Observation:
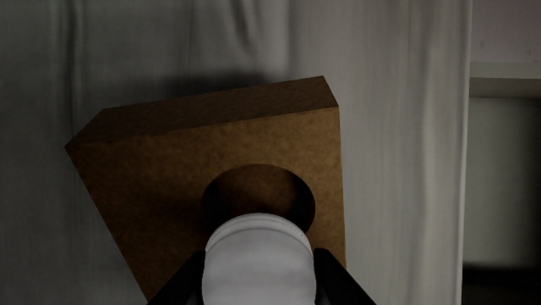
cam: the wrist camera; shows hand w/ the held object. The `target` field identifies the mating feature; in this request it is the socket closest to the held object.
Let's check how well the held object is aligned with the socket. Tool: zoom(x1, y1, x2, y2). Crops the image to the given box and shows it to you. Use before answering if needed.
zoom(130, 75, 360, 305)
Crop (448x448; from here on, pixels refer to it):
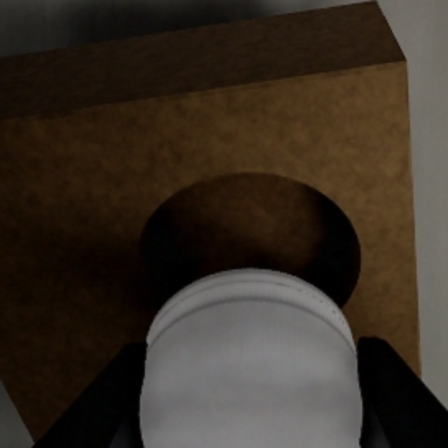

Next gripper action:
Tilt the held object's rear end 6.5 deg further from the camera, pivoting on its leading end. Shift the held object 10.1 mm nearer to the camera. Then slide it straight in.
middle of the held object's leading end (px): (250, 354)
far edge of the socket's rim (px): (248, 346)
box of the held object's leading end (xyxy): [145, 267, 352, 430]
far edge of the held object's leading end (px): (249, 430)
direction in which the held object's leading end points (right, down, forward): [-0.03, -0.41, 0.91]
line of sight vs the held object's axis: 41.6 deg
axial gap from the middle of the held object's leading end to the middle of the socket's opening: 8.8 mm
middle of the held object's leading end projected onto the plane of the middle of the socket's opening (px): (250, 313)
